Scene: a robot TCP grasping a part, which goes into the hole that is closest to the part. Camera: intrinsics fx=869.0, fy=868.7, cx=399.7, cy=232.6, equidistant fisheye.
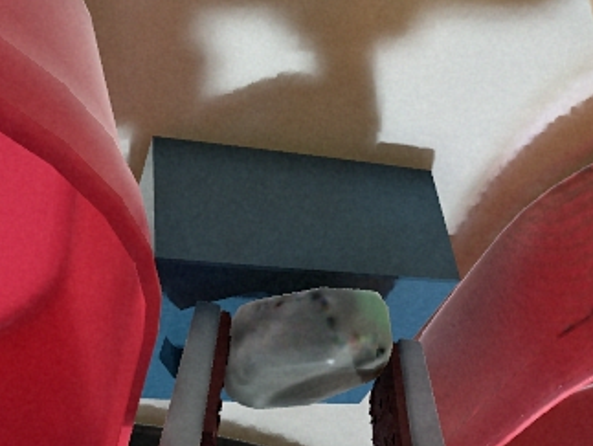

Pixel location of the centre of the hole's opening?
(234, 342)
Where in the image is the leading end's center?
(298, 315)
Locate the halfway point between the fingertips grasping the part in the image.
(302, 356)
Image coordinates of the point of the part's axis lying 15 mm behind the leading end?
(304, 381)
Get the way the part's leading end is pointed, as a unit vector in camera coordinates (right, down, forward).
[-0.13, -0.91, 0.39]
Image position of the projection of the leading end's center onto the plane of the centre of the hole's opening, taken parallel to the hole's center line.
(294, 292)
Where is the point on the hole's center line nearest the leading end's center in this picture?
(236, 364)
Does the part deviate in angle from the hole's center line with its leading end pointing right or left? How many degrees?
right, 2°
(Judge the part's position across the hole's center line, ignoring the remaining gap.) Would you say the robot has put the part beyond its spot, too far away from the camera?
No
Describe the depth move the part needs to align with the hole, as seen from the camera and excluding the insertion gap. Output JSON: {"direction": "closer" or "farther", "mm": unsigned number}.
{"direction": "farther", "mm": 19.9}
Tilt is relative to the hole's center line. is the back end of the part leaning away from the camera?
yes
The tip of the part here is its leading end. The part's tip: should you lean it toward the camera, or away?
away
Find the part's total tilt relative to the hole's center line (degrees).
12°
